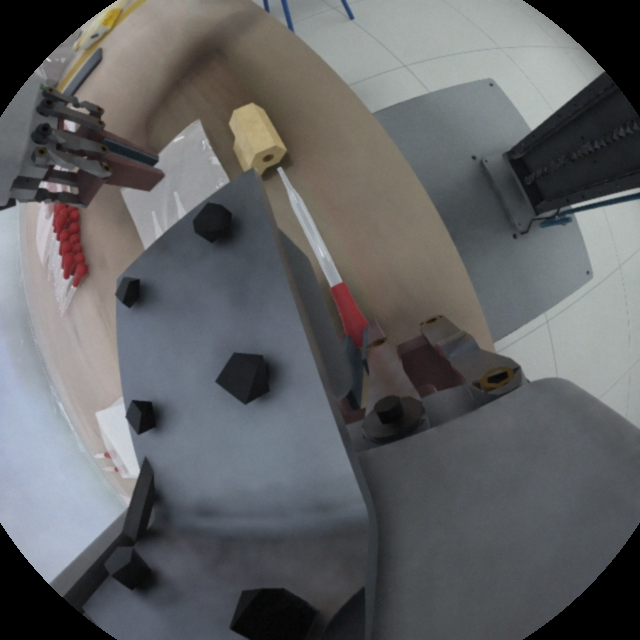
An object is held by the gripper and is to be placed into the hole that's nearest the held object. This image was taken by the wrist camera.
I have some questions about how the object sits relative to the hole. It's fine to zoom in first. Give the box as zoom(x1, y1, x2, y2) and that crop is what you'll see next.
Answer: zoom(210, 120, 310, 220)
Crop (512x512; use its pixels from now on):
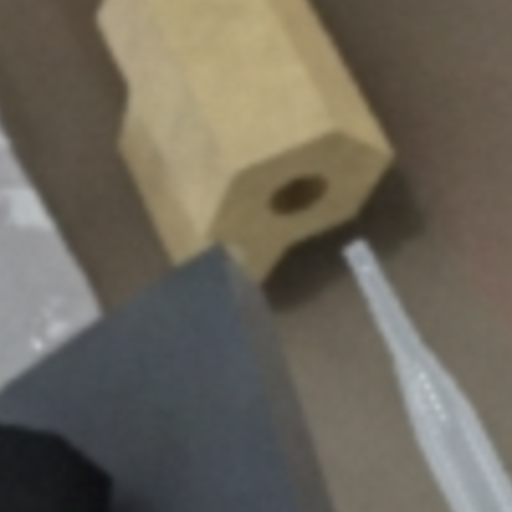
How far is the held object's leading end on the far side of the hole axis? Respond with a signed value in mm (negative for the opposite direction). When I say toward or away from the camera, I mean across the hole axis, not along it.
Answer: +0.3
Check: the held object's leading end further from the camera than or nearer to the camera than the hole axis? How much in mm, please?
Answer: 0.3 mm further
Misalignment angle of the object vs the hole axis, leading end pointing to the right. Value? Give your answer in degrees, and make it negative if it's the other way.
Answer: 0
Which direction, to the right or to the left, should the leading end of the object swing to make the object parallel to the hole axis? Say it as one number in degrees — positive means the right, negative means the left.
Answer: 0
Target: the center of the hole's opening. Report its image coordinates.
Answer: (298, 195)
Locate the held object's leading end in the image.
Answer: (355, 248)
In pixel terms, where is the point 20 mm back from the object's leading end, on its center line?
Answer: (424, 383)
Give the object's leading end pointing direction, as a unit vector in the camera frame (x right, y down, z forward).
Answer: [-0.43, -0.90, -0.11]
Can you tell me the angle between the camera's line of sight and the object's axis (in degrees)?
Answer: 62
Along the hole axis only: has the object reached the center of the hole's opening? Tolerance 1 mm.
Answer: No
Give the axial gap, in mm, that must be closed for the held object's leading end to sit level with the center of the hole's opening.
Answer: 10.3 mm
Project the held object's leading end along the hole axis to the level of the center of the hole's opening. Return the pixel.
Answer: (322, 185)
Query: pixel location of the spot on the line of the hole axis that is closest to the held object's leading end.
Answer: (330, 258)
